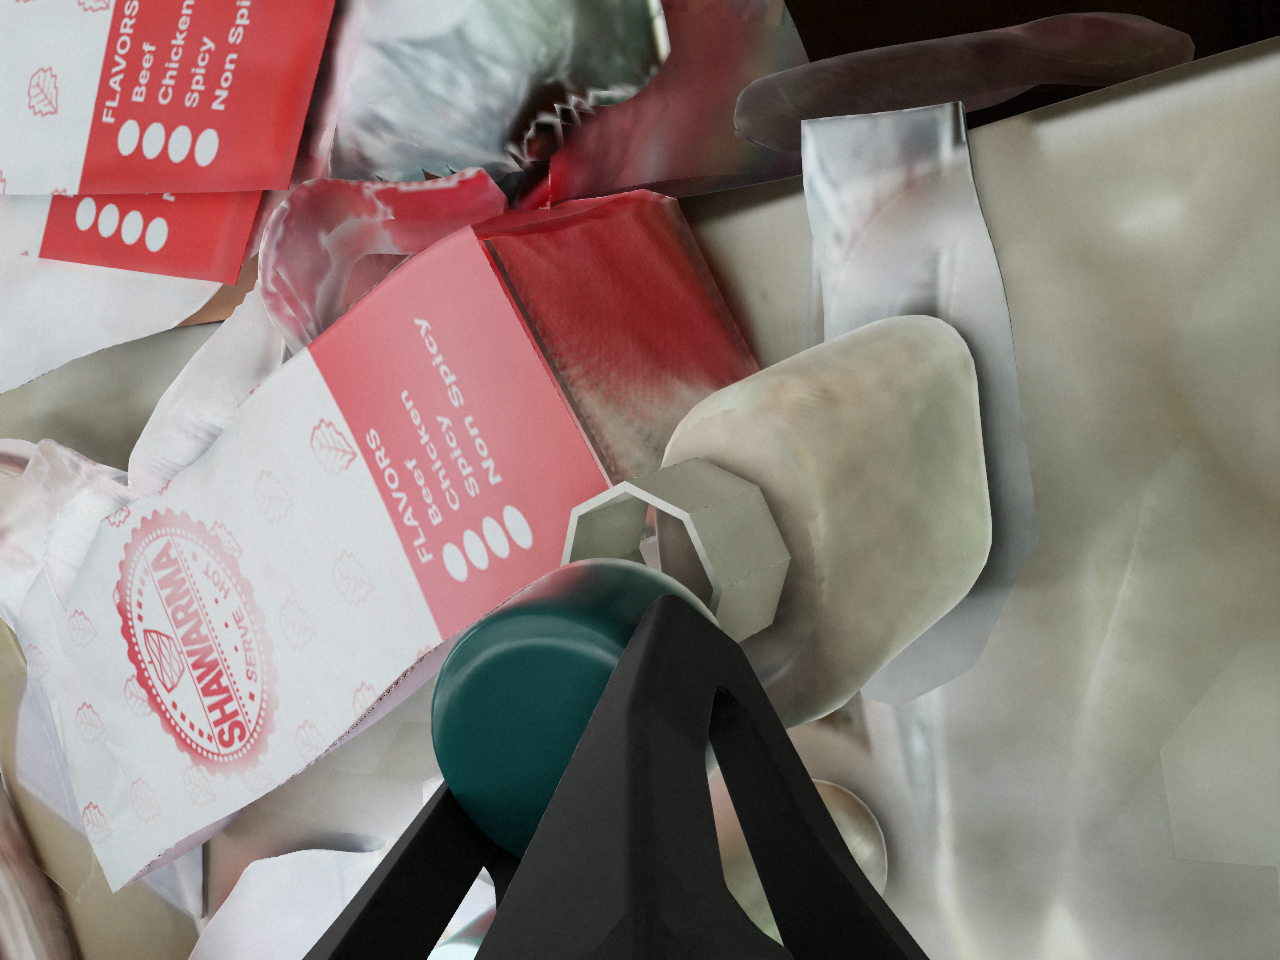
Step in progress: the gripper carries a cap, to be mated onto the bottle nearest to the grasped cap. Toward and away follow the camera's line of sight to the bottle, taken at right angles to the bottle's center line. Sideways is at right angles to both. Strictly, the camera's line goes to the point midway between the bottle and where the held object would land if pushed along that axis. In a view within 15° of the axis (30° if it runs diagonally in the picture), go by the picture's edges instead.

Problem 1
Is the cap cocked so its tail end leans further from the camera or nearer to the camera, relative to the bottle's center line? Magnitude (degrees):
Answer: 16° nearer
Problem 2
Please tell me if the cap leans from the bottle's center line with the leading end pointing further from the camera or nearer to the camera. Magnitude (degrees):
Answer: 16° further
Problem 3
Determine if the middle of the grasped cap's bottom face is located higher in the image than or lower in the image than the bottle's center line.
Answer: lower
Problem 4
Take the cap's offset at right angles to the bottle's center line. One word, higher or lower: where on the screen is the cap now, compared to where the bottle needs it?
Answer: lower
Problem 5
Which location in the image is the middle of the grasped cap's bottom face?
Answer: [617, 681]
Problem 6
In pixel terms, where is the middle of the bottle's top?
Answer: [636, 583]
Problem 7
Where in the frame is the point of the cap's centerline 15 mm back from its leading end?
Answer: [575, 725]
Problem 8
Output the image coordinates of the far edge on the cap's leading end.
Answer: [520, 731]
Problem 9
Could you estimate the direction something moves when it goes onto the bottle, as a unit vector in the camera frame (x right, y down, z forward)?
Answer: [0.61, -0.20, 0.77]
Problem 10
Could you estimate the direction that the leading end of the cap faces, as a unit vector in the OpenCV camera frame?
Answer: [0.34, -0.22, 0.91]
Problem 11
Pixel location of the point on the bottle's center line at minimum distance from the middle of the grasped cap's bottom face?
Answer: [586, 604]
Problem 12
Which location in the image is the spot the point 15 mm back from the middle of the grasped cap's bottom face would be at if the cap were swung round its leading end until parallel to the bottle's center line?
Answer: [544, 719]
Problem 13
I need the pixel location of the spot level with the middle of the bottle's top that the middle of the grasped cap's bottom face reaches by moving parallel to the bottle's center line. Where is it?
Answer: [665, 657]
